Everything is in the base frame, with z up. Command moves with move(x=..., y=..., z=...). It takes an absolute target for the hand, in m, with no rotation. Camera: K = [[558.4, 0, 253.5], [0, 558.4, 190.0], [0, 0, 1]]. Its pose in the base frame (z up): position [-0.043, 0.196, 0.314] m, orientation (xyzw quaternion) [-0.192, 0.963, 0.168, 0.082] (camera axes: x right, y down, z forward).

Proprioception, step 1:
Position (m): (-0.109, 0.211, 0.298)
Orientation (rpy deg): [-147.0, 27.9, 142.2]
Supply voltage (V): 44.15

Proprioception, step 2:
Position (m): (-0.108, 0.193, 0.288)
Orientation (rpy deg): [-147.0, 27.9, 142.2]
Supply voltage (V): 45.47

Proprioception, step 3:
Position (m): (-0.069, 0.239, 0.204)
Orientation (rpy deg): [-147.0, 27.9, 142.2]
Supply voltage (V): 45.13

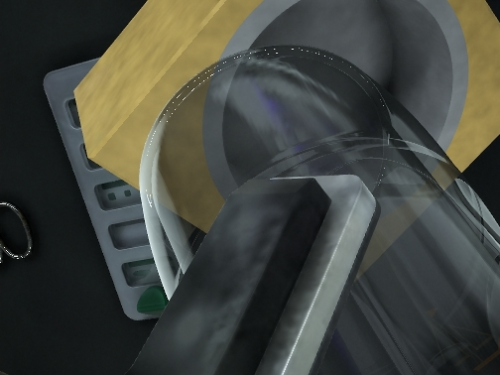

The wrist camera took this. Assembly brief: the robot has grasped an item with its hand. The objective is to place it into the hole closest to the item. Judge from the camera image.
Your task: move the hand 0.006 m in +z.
move(x=-0.069, y=0.239, z=0.210)
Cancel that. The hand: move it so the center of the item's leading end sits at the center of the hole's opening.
move(x=-0.082, y=0.219, z=0.185)
